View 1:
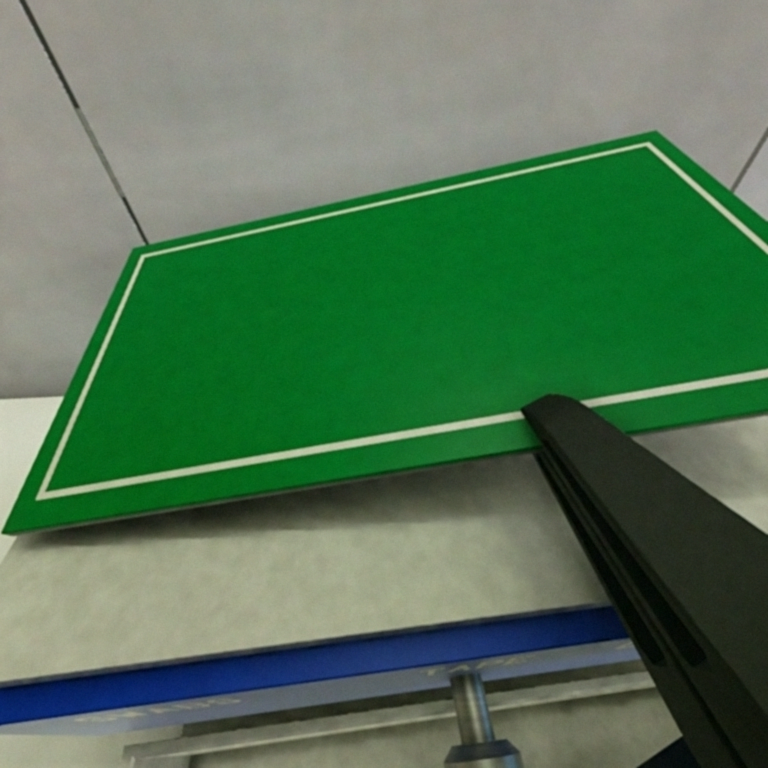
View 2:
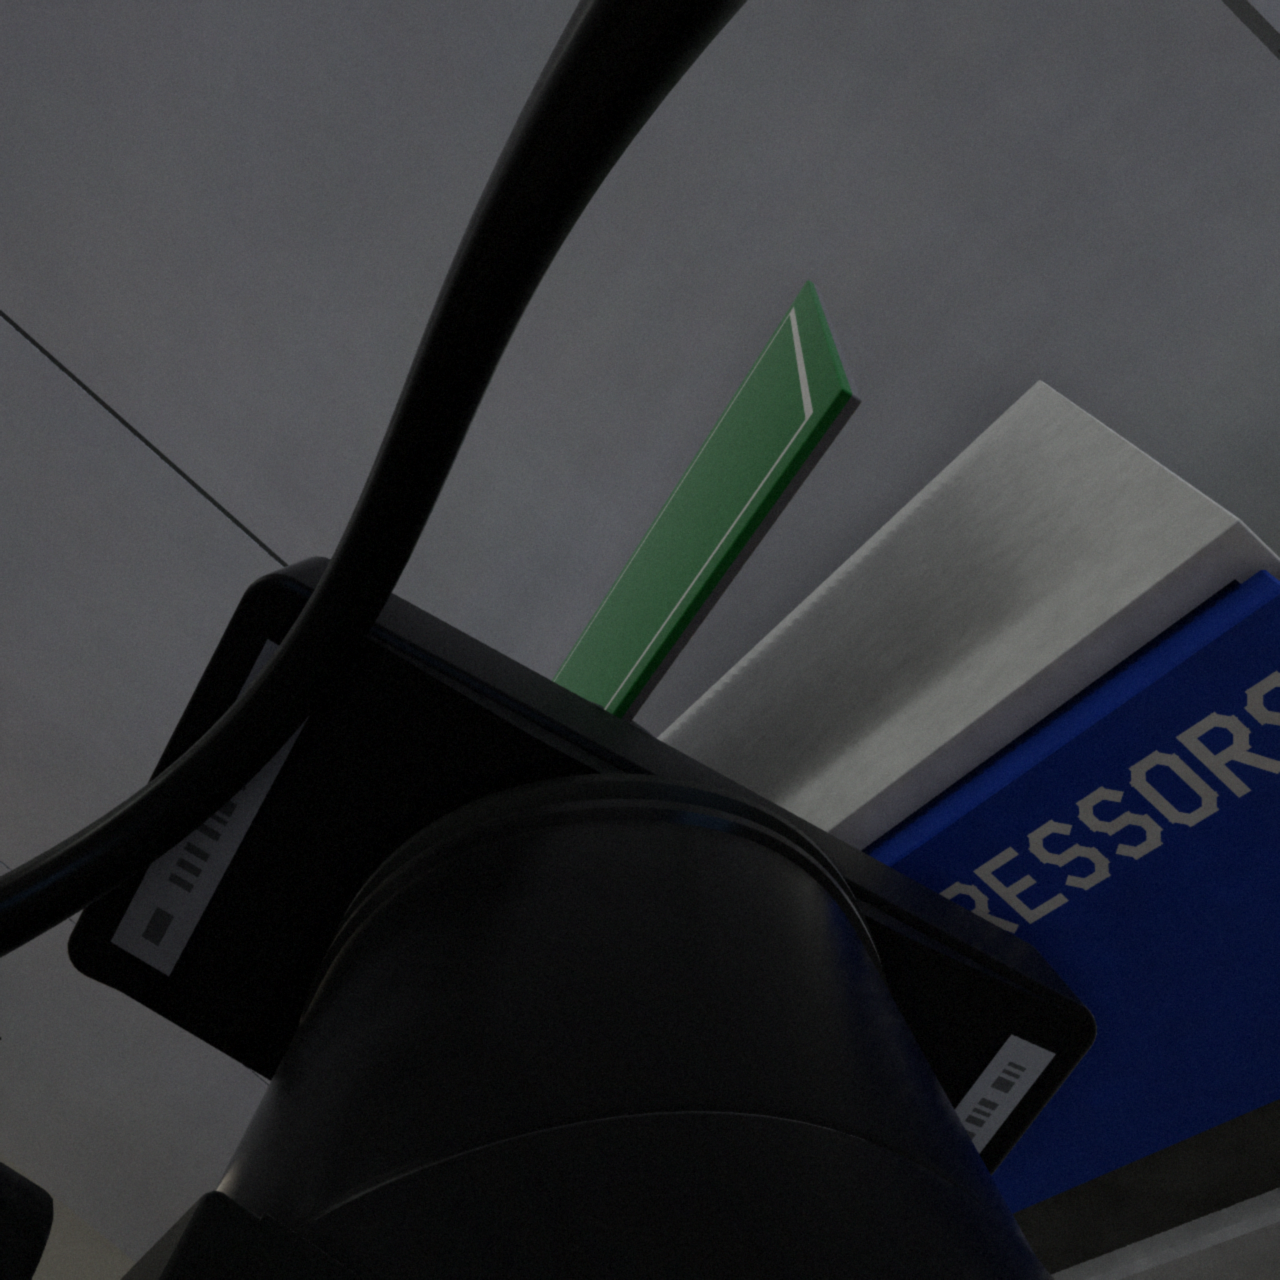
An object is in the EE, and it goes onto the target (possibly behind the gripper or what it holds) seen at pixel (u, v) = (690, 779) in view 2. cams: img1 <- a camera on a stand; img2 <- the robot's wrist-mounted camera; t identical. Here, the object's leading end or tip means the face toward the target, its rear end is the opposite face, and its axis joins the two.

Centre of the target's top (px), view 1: (420, 381)
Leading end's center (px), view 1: (398, 298)
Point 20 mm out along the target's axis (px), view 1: (422, 343)
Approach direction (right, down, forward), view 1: [0.03, 0.70, 0.71]
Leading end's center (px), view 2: (584, 699)
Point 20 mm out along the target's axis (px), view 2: (636, 730)
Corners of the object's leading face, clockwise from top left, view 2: (819, 287), (863, 401), (353, 1105), (478, 812)
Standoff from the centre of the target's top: 35.5 mm
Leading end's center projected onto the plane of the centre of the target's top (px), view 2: (677, 782)
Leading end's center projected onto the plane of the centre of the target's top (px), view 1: (398, 371)
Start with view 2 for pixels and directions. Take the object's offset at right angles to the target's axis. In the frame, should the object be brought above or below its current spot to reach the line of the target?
Above
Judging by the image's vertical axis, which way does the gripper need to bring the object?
Up
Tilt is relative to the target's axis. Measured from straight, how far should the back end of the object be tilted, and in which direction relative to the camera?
4°, away from the camera
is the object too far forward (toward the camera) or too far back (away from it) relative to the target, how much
too far back, 10.4 mm
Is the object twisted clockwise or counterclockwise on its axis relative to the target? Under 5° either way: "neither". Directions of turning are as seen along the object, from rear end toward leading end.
neither
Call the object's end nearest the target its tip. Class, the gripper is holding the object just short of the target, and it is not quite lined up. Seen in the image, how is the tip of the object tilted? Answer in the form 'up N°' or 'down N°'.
up 13°
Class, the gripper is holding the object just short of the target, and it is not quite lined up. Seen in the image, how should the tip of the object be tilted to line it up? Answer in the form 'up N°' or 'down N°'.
down 13°
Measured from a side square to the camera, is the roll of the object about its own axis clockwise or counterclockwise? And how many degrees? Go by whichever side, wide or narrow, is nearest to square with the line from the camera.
34° clockwise
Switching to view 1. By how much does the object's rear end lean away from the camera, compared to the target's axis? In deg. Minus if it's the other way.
-12
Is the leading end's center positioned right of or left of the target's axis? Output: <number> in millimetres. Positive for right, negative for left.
-9.2
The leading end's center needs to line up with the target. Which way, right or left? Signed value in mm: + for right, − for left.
9.2
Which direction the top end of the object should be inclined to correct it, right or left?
It should be inclined to the right.
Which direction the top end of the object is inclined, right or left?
It is inclined to the left.
